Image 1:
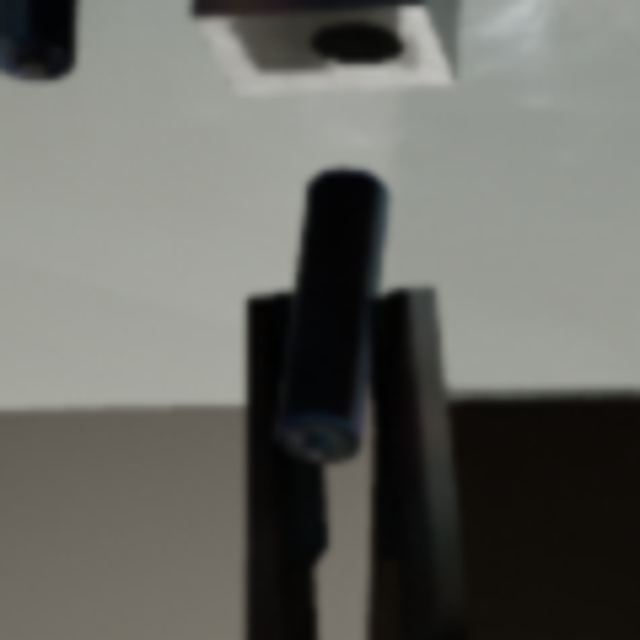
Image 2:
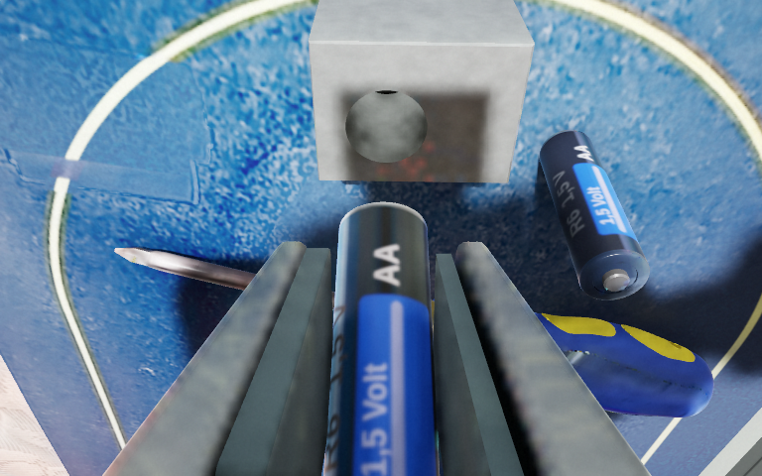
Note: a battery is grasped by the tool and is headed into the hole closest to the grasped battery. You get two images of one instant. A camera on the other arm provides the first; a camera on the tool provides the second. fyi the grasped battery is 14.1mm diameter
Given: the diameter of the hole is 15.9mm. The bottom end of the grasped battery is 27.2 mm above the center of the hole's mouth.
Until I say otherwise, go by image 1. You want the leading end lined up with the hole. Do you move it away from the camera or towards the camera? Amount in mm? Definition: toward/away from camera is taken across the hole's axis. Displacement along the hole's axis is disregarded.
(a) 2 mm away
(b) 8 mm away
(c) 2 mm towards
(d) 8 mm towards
a
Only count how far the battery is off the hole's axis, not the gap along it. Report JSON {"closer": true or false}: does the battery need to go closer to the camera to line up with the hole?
{"closer": false}
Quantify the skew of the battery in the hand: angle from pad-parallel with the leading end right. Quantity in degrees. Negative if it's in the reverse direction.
0
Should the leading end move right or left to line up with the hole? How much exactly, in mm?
0 mm
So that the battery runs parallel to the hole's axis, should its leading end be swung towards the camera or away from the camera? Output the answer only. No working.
Towards
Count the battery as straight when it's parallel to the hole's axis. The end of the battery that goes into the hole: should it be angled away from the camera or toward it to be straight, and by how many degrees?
Toward the camera, 13°
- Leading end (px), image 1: [349, 191]
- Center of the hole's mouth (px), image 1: [357, 44]
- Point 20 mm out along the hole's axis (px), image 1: [351, 157]
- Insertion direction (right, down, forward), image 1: [0.04, -0.99, 0.11]
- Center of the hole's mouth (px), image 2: [386, 128]
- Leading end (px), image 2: [383, 227]
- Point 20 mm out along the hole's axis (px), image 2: [385, 188]
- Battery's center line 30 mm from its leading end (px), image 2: [382, 411]
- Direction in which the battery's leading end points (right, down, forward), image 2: [0.01, -0.81, 0.59]
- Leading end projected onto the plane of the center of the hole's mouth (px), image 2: [384, 139]
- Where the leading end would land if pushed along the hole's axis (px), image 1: [356, 37]
